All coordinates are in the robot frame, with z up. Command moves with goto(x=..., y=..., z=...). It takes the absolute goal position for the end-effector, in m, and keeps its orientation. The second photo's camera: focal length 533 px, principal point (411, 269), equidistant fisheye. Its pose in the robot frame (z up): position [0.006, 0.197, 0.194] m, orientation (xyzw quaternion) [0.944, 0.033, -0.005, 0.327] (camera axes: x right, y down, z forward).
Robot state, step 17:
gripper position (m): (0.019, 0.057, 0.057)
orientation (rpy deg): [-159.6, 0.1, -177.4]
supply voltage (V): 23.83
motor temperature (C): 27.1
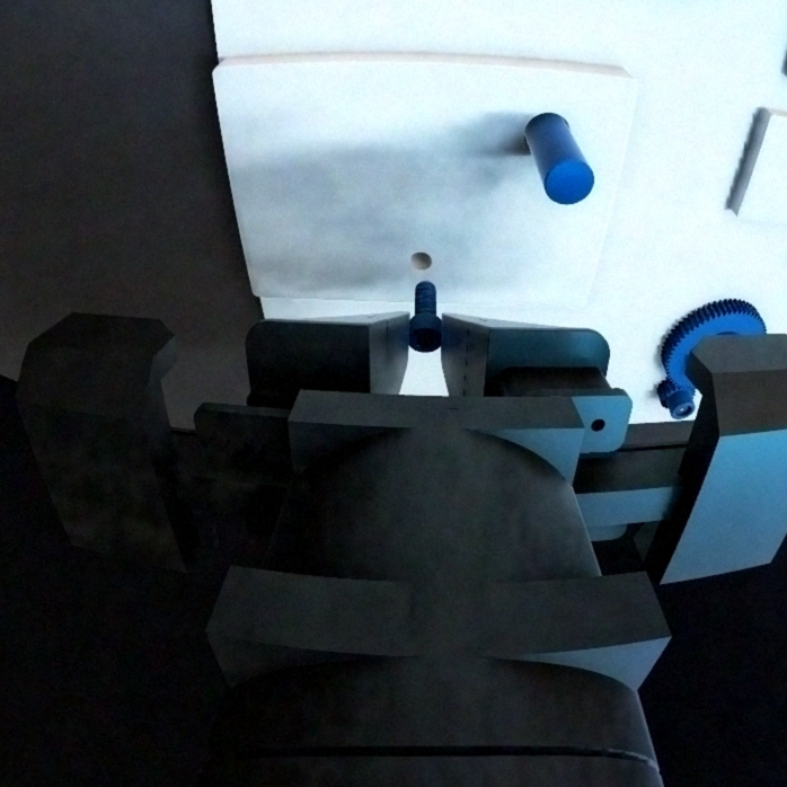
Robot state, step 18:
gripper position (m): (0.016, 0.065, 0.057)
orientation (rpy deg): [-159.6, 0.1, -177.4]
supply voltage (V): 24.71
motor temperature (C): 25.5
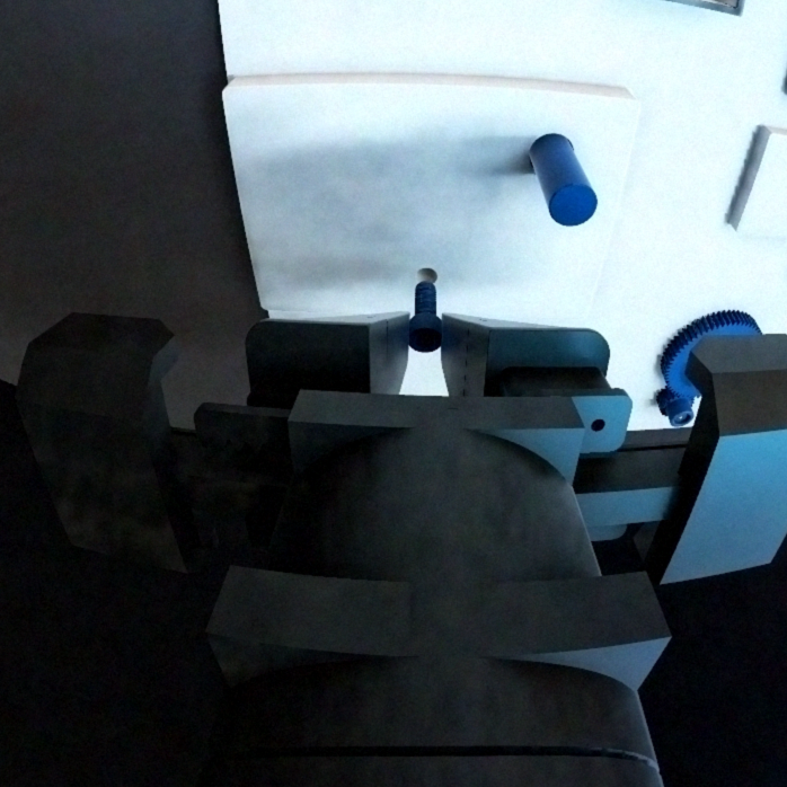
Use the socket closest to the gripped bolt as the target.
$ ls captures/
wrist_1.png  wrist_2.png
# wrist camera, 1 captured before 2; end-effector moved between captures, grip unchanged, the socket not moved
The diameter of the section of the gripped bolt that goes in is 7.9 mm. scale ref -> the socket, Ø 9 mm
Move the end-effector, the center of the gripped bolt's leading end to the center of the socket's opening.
goto(x=0.017, y=0.056, z=0.039)
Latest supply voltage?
24.71 V
